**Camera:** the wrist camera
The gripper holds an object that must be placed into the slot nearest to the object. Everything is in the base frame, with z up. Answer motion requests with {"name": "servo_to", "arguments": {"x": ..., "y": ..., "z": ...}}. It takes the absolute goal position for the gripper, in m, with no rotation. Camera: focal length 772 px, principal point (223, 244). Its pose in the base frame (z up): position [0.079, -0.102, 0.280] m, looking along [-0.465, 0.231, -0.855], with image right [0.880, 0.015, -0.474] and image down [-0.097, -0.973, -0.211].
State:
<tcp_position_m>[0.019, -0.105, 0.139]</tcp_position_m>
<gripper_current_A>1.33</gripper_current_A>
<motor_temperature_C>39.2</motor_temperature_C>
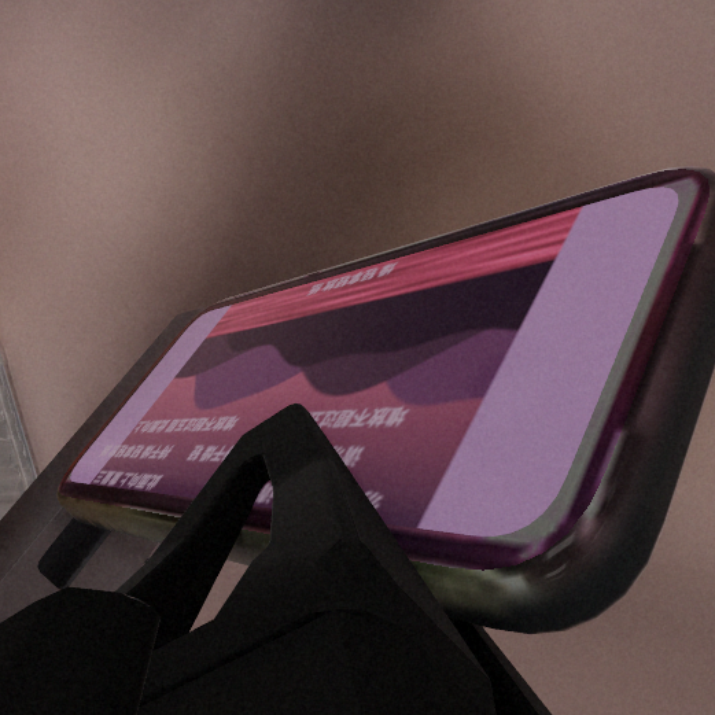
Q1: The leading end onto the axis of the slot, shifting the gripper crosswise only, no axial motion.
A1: {"name": "servo_to", "arguments": {"x": 0.020, "y": -0.123, "z": 0.138}}
